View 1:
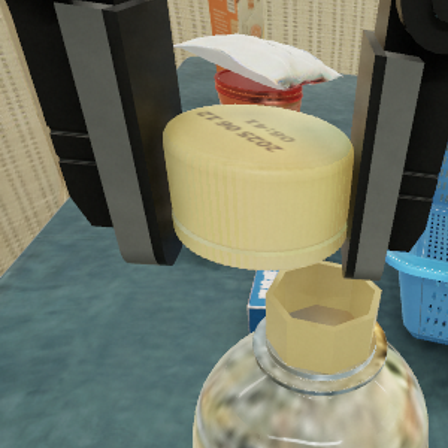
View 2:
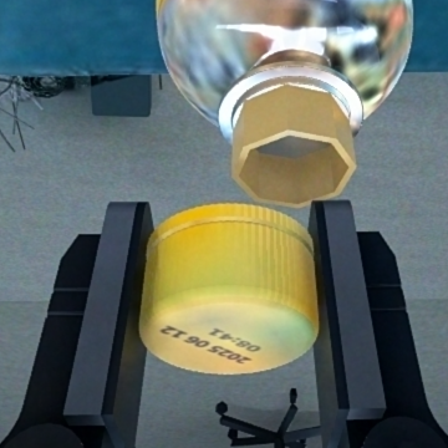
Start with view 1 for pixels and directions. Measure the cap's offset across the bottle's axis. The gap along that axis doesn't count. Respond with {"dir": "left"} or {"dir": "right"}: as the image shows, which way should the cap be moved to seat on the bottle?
{"dir": "right"}

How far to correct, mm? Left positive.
-12.4 mm

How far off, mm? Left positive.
12.4 mm

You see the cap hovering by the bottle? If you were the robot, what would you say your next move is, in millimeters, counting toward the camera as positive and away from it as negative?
-2.0 mm
